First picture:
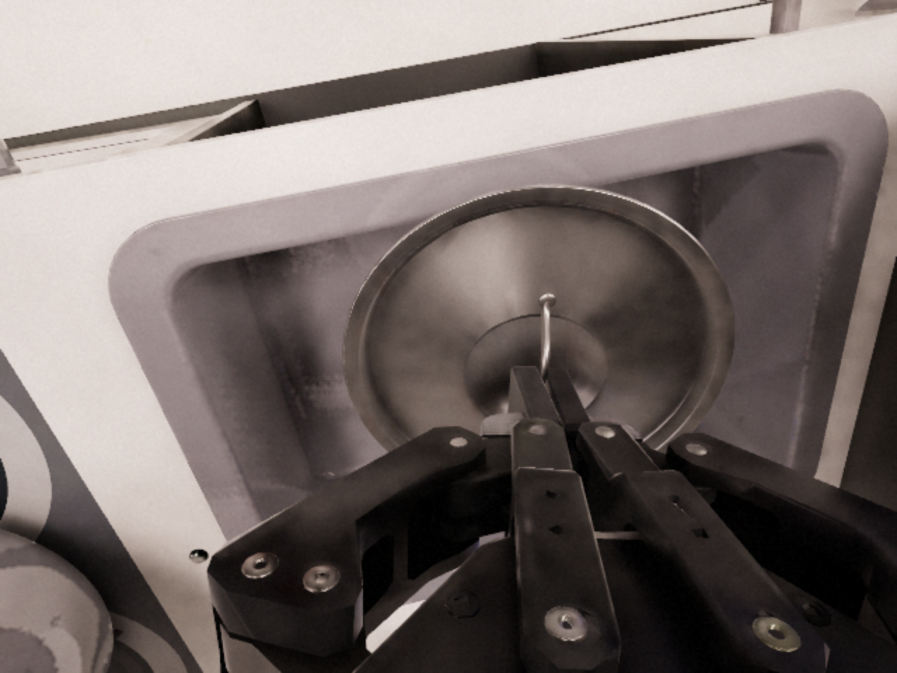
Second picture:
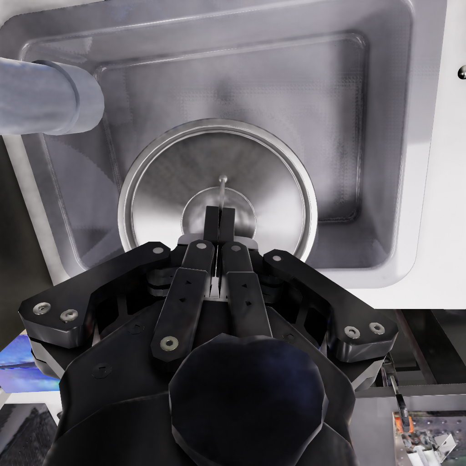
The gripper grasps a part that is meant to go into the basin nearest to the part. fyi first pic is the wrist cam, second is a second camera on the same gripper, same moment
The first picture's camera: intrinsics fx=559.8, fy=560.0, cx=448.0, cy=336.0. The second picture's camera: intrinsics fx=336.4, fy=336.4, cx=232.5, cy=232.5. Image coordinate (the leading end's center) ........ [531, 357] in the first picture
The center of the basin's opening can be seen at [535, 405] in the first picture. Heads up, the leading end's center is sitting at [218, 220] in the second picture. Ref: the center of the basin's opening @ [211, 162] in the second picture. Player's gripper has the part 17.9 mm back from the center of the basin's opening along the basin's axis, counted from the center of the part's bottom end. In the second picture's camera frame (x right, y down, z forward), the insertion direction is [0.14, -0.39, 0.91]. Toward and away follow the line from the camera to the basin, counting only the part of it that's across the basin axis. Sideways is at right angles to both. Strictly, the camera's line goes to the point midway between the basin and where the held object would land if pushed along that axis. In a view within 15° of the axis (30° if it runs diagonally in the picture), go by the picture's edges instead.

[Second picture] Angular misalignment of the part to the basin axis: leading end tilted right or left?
Left
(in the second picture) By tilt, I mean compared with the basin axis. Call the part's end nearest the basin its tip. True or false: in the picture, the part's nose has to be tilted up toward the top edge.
True
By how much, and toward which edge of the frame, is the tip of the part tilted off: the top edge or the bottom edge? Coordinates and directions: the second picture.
6° toward the bottom edge
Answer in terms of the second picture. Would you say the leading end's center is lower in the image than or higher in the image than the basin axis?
Lower
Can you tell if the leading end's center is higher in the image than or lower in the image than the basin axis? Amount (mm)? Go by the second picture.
32 mm lower
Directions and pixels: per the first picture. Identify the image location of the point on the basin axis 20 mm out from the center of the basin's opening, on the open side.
[552, 437]
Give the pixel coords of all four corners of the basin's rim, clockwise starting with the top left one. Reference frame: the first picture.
[149, 274], [850, 134], [786, 489], [297, 609]
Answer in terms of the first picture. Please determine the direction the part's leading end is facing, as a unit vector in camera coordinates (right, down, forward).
[0.02, -0.56, 0.83]
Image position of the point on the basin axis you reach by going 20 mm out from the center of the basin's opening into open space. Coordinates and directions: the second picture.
[204, 169]
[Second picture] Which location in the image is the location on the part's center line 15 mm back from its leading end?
[218, 226]
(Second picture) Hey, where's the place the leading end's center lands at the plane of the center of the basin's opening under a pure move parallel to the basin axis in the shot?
[223, 210]
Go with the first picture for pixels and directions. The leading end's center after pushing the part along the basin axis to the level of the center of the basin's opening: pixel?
[517, 332]
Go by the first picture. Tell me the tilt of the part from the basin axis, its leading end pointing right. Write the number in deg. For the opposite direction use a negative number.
12
